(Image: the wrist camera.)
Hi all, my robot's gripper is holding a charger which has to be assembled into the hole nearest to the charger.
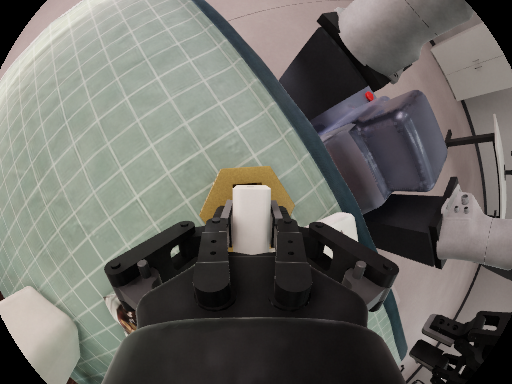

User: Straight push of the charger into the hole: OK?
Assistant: No. Swing the charger's back end 12° right and 4° up in the image, pivoting on its leading end. Turn it 4° counterclockwise, as seen from its back end. Then push it straight in.
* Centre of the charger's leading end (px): (251, 212)
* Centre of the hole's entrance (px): (249, 210)
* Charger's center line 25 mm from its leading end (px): (251, 218)
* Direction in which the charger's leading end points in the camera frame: [-0.02, -0.09, 1.00]

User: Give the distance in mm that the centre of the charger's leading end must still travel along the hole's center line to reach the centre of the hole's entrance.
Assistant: Unclear when looking along the axis: roughly 0 to 14 mm. A side view would settle it.
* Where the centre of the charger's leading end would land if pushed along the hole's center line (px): (249, 210)
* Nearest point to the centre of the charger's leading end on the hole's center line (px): (251, 211)
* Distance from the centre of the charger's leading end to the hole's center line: 0.3 mm
